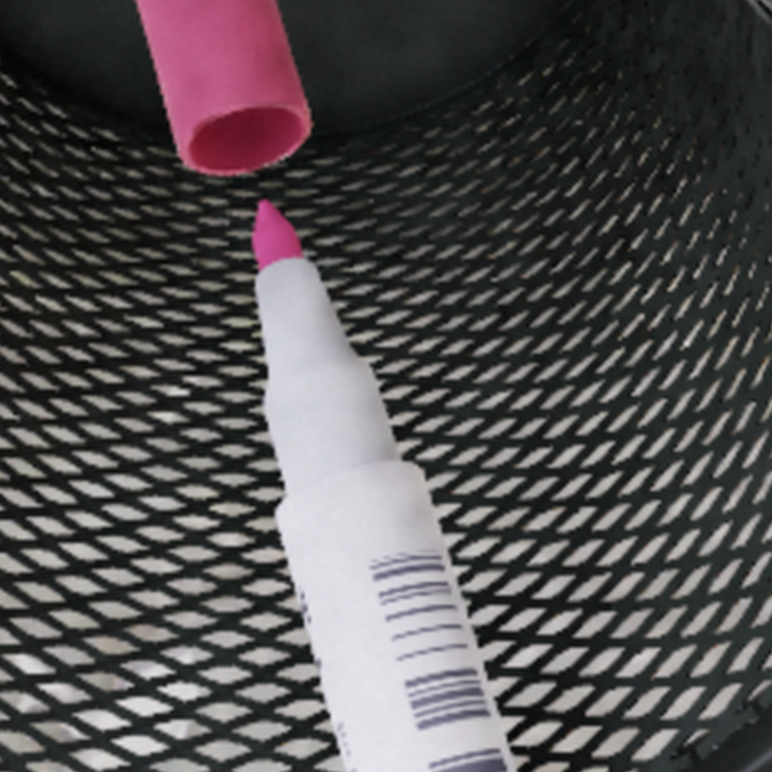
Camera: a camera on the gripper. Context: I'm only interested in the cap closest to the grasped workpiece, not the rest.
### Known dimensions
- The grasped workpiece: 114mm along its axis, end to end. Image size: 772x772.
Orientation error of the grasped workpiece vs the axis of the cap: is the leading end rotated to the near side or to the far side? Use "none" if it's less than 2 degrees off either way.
none
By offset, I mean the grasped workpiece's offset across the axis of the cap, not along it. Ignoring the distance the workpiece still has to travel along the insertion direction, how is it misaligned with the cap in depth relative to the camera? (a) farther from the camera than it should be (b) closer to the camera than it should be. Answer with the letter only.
b
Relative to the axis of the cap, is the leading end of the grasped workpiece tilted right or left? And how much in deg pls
0 degrees
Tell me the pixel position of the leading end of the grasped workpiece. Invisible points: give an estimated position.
[264, 202]
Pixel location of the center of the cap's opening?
[246, 139]
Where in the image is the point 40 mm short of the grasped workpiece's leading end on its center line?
[413, 710]
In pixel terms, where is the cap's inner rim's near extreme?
[237, 110]
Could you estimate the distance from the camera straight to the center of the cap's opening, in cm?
14.6 cm
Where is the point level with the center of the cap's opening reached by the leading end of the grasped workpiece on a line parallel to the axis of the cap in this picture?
[243, 129]
